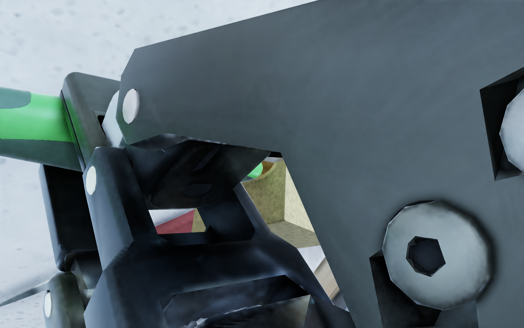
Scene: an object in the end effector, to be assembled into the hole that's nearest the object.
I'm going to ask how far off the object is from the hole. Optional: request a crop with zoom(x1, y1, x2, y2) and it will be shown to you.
zoom(200, 100, 330, 230)
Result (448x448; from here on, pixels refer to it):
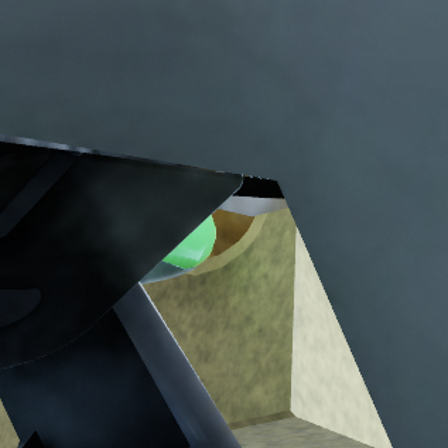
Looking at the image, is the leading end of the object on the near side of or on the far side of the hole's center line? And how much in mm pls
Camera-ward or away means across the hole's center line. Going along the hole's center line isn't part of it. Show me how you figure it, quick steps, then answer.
Leading end at [206, 236], hole at [215, 196]
Gap along the axis ≈ 3.2 mm
Pushed straight in, it lands at [225, 246]
Its miss has a component of 31.8 px to the near side
Scale that way ≈ 5.6 px/mm
Offset = 31.8 / 5.6 = 5.7 mm
=> 5.7 mm to the near side
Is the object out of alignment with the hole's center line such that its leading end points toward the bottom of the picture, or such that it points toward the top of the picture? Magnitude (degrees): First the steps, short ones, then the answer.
Leading end at [206, 236]
10 mm back along its center line: [136, 224]
If it were straight, that would be at [142, 204]
The difference has a component of 20.1 px toward the bottom of the picture
At about 9.38 px/mm, that's 20.1 / 9.38 = 2.1 mm
Its tail end leans asin(2.1 / 10) = 12° that way, so its leading end points toward the top of the picture
=> 12° up
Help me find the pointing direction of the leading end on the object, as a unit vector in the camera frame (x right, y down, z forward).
[0.74, 0.14, 0.66]
